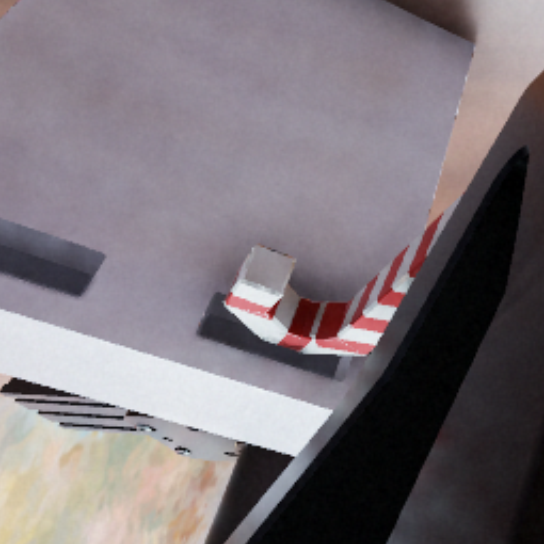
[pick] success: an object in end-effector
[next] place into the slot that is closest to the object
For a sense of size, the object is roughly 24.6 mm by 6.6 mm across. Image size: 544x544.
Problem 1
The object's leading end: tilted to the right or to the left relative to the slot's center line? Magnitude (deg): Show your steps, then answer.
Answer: Leading end at (288, 328)
50 mm back along its center line: (407, 204)
If it were straight, that would be at (387, 193)
The difference has a component of 21.9 px to the right
At about 7.92 px/mm, that's 21.9 / 7.92 = 2.8 mm
Its back end leans asin(2.8 / 50) = 3° that way, so its leading end points to the left
Answer: Left, 3 deg
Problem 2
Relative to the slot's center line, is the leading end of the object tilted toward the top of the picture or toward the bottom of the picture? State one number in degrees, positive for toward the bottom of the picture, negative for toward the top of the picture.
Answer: -1
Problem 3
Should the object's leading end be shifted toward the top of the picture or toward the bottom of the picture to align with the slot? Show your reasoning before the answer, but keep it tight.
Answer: Leading end at (288, 328), slot at (280, 337)
Gap along the axis ≈ 1.0 mm
Pushed straight in, it lands at (287, 330)
Its miss has a component of 8.0 px toward the top of the picture
Scale that way ≈ 5.89 px/mm
Offset = 8.0 / 5.89 = 1.4 mm
Answer: Down
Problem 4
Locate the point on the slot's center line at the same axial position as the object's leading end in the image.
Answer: (281, 335)
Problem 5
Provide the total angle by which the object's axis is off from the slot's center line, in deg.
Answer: 3 deg
